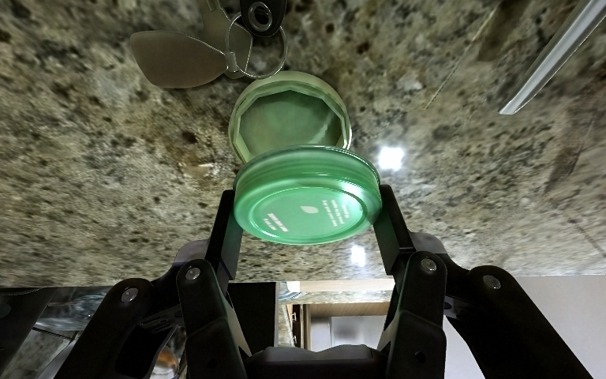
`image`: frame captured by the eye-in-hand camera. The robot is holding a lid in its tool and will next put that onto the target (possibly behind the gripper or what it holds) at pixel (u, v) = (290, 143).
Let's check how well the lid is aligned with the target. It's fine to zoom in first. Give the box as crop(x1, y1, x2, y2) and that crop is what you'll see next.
crop(190, 50, 420, 280)
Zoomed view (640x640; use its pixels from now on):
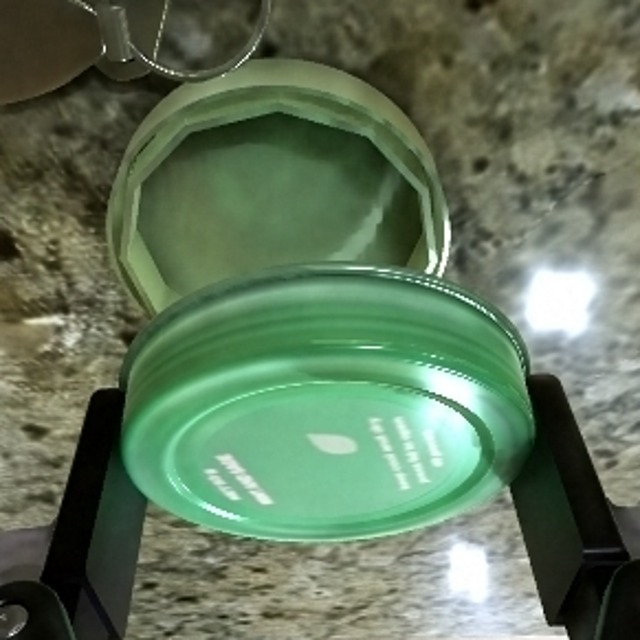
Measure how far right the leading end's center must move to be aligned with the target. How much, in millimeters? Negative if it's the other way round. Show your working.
Leading end at [324, 400], target at [280, 260]
Gap along the axis ≈ 27.7 mm
Pushed straight on, it lands at [320, 302]
Its miss has a component of 39.7 px right
Scale that way ≈ 4.87 px/mm
Offset = 39.7 / 4.87 = 8.2 mm
=> -8.2
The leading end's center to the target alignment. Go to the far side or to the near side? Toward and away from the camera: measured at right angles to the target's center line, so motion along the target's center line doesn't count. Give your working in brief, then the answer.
Leading end at [324, 400], target at [280, 260]
Gap along the axis ≈ 27.7 mm
Pushed straight on, it lands at [320, 302]
Its miss has a component of 42.6 px to the far side
Scale that way ≈ 3.86 px/mm
Offset = 42.6 / 3.86 = 11.0 mm
=> near side
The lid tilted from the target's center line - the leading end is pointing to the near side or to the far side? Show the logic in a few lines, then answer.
If it were straight, the lid would be seen about 49° from end-on
It's seen about 57° from end-on
Its tail end leans 57 - 49 = 8° to the far side, so its leading end points to the near side
=> near side
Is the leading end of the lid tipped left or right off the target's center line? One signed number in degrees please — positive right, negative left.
-1
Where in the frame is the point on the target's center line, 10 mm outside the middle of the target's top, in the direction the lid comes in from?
[279, 292]
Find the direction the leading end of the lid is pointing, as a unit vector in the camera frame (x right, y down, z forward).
[-0.03, -0.83, 0.56]
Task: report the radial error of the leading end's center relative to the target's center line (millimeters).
13.7 mm
